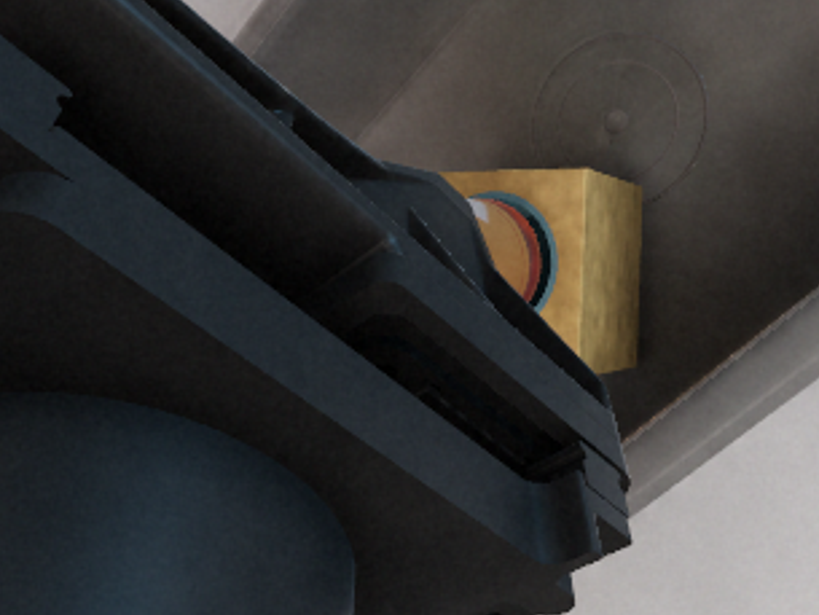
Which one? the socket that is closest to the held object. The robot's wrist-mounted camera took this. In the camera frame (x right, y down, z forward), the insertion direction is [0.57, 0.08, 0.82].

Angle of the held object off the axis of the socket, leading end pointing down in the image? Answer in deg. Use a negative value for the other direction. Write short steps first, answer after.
Leading end at (483, 261)
10 mm back along its center line: (468, 263)
If it were straight, that would be at (465, 260)
The difference has a component of 3.1 px down in the image
At about 3.85 px/mm, that's 3.1 / 3.85 = 0.8 mm
Its tail end leans asin(0.8 / 10) = 5° that way, so its leading end points up in the image
Final answer: -5
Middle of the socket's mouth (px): (490, 262)
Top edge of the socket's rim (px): (495, 198)
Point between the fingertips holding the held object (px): (386, 234)
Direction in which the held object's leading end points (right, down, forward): [0.50, -0.01, 0.86]
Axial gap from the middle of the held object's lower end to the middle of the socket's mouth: 4.5 mm
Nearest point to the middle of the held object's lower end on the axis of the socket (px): (483, 262)
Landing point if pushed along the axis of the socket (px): (491, 262)
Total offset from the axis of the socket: 0.2 mm
